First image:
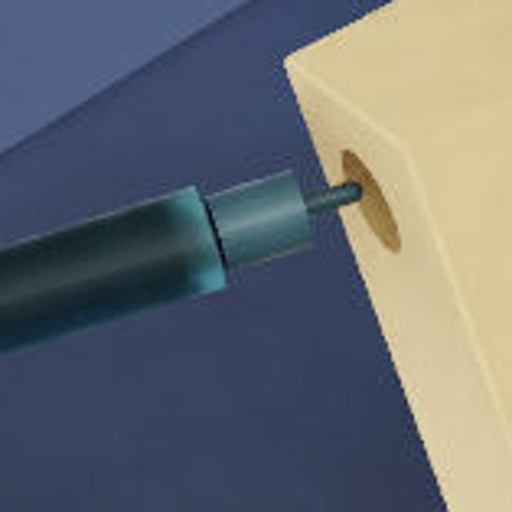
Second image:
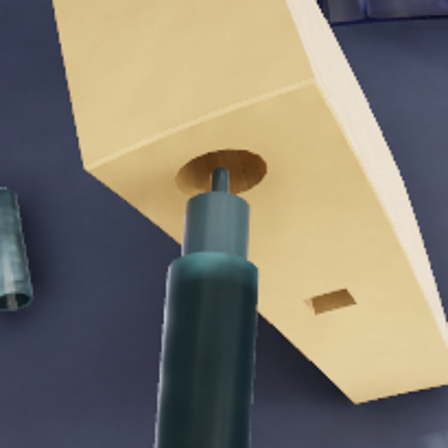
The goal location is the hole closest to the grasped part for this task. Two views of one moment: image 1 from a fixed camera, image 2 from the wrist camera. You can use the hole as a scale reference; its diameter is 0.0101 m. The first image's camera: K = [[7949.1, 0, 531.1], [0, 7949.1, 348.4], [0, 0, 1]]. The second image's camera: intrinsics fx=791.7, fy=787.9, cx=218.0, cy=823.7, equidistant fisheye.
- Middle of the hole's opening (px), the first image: (370, 201)
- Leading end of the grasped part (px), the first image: (363, 188)
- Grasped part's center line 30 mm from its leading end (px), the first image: (30, 292)
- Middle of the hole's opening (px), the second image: (221, 175)
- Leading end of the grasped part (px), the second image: (220, 168)
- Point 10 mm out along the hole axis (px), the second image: (239, 244)
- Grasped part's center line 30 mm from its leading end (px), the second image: (204, 411)
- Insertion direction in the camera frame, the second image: [-0.18, -0.96, -0.20]
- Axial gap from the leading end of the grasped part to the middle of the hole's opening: 0.4 mm
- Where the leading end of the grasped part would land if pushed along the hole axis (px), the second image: (220, 165)
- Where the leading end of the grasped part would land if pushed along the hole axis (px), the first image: (367, 186)
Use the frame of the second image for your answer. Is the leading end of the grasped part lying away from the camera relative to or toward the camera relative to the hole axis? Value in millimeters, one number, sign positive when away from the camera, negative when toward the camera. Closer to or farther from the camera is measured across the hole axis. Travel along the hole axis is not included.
-1.9
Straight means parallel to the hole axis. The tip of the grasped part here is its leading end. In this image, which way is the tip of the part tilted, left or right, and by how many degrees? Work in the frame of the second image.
Right, 14 degrees
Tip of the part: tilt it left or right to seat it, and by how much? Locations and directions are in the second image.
Left by 14°
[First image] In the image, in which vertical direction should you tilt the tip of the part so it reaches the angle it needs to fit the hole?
Up
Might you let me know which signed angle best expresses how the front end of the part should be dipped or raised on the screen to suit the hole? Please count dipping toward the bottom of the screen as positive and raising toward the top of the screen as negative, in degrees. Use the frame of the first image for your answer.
-10°
